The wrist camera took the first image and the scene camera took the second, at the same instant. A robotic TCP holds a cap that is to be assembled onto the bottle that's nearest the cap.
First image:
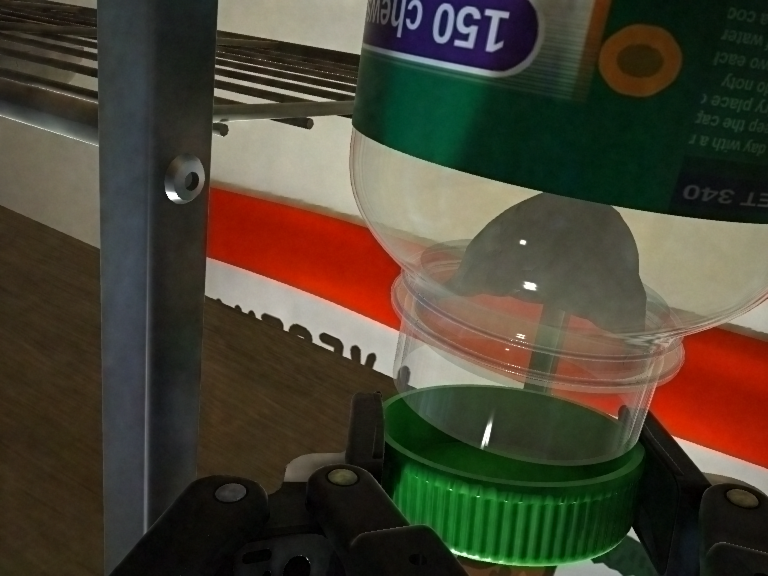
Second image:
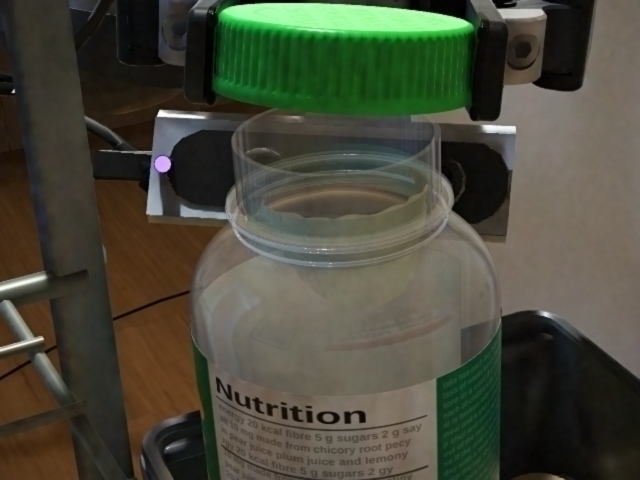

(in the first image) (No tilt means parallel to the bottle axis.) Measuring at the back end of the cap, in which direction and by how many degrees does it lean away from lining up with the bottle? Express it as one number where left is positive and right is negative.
-8°
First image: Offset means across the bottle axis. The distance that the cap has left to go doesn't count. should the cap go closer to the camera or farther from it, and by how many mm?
closer to the camera, 9 mm
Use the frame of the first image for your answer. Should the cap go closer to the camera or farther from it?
Closer
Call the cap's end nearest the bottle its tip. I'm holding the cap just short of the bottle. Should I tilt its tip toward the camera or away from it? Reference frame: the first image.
Toward the camera.
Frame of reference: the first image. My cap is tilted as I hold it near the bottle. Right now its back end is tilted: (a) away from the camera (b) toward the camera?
b
